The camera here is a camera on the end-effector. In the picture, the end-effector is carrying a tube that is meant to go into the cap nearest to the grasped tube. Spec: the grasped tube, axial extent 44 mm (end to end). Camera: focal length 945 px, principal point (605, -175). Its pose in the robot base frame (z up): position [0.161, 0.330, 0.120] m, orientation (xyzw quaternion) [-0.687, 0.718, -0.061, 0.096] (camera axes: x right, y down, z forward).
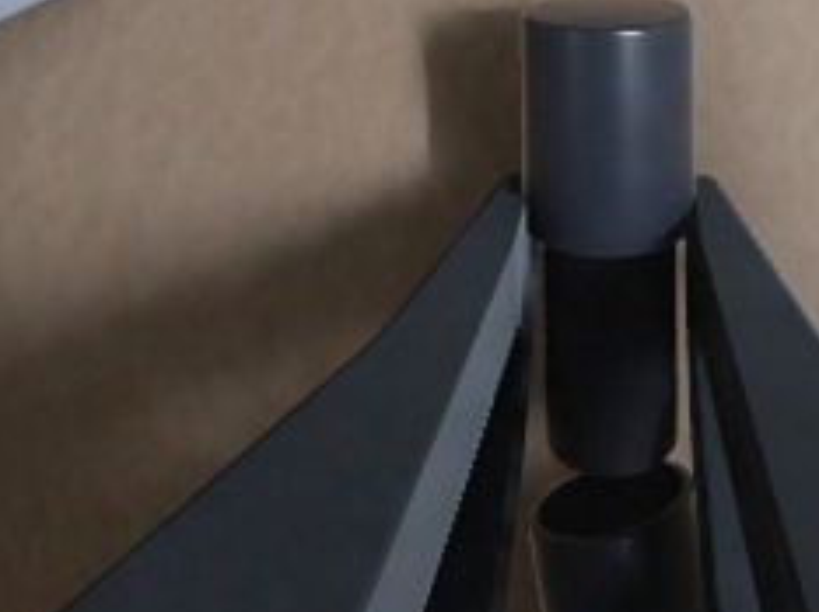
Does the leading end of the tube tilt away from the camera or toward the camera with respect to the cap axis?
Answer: Away
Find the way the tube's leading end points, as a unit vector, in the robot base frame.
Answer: [-0.97, 0.04, -0.24]
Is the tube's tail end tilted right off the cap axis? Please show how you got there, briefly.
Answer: Leading end at (611, 430)
30 mm back along its center line: (608, 141)
If it were straight, that would be at (557, 131)
The difference has a component of 46.6 px right
At about 9.45 px/mm, that's 46.6 / 9.45 = 4.9 mm
Its tail end leans asin(4.9 / 30) = 9° that way, so its leading end points left
=> Yes
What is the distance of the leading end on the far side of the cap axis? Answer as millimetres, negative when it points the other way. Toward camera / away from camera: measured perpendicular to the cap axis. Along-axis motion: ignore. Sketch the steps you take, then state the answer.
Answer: Leading end at (611, 430), cap at (610, 496)
Gap along the axis ≈ 6.9 mm
Pushed straight in, it lands at (625, 506)
Its miss has a component of 13.0 px toward the camera
Scale that way ≈ 4.44 px/mm
Offset = 13.0 / 4.44 = 2.9 mm
=> -2.9
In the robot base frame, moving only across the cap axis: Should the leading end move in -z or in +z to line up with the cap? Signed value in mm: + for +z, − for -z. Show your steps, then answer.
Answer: Move right ≈ -1.3 mm, along [0.16, -0.98, -0.13]
Move away from the camera ≈ 2.9 mm, along [-0.02, 0.12, -0.99]
z: -1.3 × -0.13 + 2.9 × -0.99 = -2.7 mm
=> -2.7
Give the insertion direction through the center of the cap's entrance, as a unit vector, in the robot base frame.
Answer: [-0.99, -0.16, 0.00]
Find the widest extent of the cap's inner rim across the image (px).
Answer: 151 px
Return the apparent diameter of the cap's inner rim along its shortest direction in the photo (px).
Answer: 67 px
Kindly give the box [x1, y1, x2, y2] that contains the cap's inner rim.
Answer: [537, 461, 683, 537]
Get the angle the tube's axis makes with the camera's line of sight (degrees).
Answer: 56°
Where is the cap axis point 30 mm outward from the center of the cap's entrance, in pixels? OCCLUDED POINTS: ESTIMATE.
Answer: (556, 196)
